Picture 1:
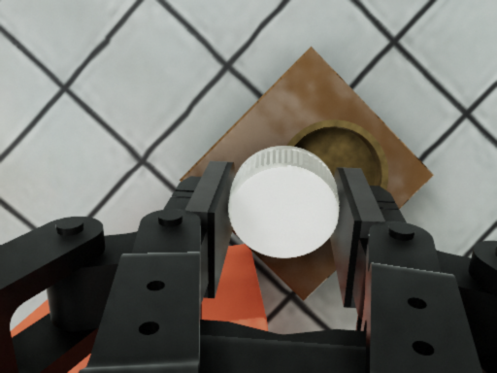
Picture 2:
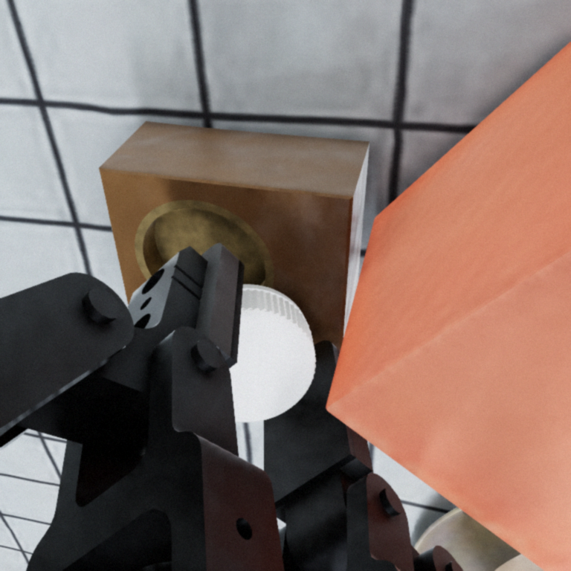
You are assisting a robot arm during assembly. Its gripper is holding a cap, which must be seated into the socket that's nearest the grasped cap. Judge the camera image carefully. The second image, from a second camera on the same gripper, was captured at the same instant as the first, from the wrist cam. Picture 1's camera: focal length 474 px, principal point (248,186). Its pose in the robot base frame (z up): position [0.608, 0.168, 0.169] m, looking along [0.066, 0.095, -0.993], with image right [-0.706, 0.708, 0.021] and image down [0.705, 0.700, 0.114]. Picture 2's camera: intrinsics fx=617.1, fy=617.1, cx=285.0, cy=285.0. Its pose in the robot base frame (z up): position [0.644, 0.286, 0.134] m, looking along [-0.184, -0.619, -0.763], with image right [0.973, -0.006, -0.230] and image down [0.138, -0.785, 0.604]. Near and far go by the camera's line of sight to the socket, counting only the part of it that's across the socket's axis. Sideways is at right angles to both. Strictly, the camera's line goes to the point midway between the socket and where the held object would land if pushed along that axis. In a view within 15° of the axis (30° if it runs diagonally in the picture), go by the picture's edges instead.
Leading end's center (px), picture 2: (245,340)
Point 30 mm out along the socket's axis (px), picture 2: (154,349)
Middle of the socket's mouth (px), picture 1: (333,176)
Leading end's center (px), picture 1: (283,192)
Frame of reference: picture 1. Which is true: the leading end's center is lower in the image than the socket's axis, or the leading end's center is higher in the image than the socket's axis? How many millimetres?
Lower, 3.4 mm
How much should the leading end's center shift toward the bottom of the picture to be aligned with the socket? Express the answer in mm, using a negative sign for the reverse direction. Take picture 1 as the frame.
-3.4
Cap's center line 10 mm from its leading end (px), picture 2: (247,365)
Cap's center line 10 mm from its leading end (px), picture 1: (283,210)
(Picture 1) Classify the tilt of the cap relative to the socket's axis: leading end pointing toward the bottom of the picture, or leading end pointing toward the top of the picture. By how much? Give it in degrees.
Up, 21 degrees
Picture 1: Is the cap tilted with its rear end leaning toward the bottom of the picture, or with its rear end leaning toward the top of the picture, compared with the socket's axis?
Down
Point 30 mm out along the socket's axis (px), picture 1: (356,187)
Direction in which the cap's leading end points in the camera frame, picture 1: [0.07, -0.46, 0.88]
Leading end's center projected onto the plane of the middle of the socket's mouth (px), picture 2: (261,302)
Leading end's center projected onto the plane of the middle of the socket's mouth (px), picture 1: (279,187)
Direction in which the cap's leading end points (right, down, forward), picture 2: [-0.10, -0.46, 0.88]
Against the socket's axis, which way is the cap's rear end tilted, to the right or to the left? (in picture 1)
Left
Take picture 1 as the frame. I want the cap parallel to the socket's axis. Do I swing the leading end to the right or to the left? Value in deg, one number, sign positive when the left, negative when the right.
5
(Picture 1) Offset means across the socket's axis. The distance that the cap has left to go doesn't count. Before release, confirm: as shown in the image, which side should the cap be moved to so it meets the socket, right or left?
Right
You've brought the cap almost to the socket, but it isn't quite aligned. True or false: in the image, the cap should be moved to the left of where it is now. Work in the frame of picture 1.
False
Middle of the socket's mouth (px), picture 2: (203,264)
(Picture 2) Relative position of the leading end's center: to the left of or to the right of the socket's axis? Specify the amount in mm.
Right, 16.8 mm
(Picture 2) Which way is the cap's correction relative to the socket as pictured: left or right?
Left
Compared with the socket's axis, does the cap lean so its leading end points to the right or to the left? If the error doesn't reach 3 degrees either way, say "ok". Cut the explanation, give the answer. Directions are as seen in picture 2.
Left
